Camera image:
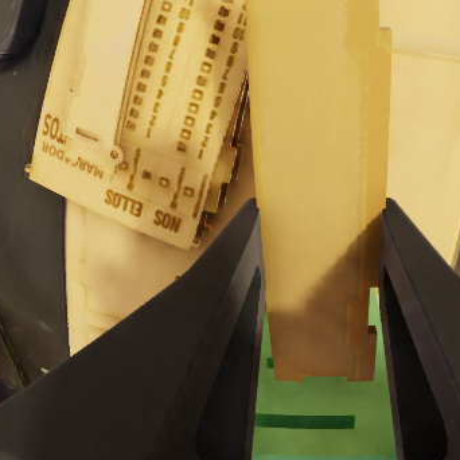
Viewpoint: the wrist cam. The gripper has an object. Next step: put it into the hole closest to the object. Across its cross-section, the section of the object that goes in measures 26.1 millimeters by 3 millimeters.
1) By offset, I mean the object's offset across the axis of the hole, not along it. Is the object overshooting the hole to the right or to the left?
right
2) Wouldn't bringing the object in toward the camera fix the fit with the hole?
No
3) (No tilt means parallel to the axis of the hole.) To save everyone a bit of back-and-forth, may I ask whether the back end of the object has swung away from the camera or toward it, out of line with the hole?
Toward
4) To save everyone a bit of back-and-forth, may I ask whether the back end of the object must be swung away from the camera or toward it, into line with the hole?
Away
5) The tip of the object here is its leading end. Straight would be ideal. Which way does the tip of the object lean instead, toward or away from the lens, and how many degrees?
Away from the lens, 11°
